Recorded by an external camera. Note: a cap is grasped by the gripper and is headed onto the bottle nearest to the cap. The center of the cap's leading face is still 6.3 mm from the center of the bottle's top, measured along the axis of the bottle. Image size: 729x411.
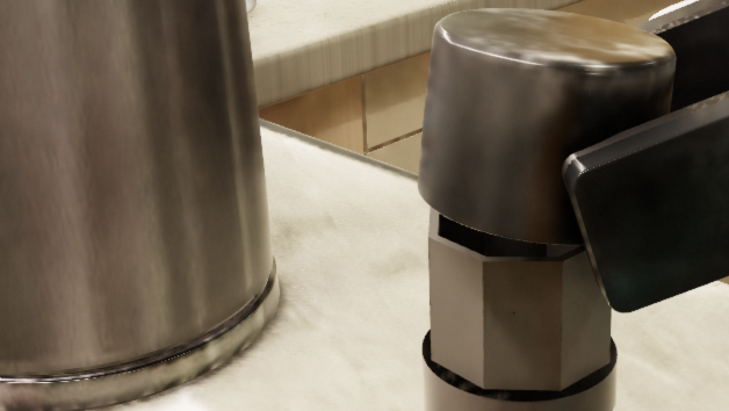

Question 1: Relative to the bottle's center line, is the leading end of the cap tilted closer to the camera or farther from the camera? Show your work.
Leading end at (534, 199)
20 mm back along its center line: (552, 64)
If it were straight, that would be at (535, 65)
The difference has a component of 2.6 px farther from the camera
At about 2.23 px/mm, that's 2.6 / 2.23 = 1.2 mm
Its rear end leans asin(1.2 / 20) = 3° that way, so its leading end points closer to the camera
=> closer
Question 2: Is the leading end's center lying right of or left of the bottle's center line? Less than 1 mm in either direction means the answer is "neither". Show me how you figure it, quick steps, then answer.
Leading end at (534, 199), bottle at (518, 220)
Gap along the axis ≈ 6.3 mm
Pushed straight on, it lands at (534, 239)
Its miss has a component of 15.9 px right
Scale that way ≈ 6.92 px/mm
Offset = 15.9 / 6.92 = 2.3 mm
=> right
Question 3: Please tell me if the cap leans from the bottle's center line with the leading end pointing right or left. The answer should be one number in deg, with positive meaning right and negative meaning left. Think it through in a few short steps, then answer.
Leading end at (534, 199)
20 mm back along its center line: (552, 64)
If it were straight, that would be at (535, 65)
The difference has a component of 16.9 px right
At about 7.4 px/mm, that's 16.9 / 7.4 = 2.3 mm
Its rear end leans asin(2.3 / 20) = 7° that way, so its leading end points left
=> -7
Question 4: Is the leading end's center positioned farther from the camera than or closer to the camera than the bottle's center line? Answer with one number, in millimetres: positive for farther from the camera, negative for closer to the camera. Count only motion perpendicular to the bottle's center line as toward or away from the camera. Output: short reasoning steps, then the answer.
Leading end at (534, 199), bottle at (518, 220)
Gap along the axis ≈ 6.3 mm
Pushed straight on, it lands at (534, 239)
Its miss has a component of 18.7 px closer to the camera
Scale that way ≈ 2.95 px/mm
Offset = 18.7 / 2.95 = 6.3 mm
=> -6.3
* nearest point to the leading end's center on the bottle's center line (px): (518, 181)
